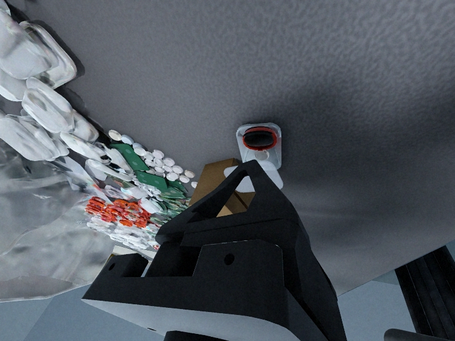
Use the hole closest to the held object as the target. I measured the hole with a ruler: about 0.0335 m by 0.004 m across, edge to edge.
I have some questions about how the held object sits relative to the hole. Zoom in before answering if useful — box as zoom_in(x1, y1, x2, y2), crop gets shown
zoom_in(190, 110, 330, 250)
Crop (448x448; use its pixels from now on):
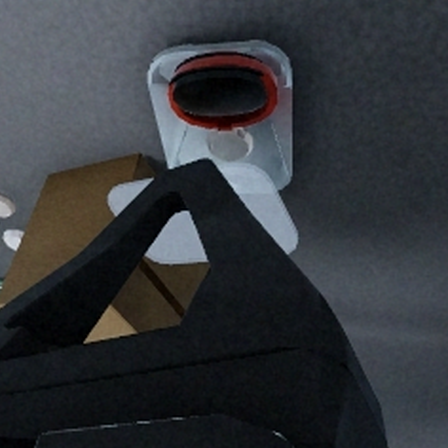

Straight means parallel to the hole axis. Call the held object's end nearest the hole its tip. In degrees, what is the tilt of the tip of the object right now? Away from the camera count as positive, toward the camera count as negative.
+6°

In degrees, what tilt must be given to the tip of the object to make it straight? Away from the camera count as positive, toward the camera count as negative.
-6°

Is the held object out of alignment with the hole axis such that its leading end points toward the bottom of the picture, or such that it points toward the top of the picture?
up

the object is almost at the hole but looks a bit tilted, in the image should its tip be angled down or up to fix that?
its tip should be angled down.

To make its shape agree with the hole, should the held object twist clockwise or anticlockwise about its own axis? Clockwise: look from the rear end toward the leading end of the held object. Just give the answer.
anticlockwise

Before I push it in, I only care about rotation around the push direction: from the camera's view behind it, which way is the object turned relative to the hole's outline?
Clockwise

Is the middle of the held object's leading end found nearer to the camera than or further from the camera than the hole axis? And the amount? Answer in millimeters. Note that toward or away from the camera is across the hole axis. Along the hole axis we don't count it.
nearer, 20.5 mm

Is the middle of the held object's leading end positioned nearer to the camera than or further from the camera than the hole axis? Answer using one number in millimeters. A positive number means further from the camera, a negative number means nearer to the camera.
-20.5

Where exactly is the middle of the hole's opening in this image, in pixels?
[164, 291]

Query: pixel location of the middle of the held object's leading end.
[126, 228]

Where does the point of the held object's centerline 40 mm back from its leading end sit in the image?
[256, 211]

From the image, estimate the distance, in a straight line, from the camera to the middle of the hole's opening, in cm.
17.6 cm

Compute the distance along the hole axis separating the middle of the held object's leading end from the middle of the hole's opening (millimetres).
1.1 mm

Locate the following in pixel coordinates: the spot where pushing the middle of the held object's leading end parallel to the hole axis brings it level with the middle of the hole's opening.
[123, 229]

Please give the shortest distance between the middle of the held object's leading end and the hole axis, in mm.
28.7 mm
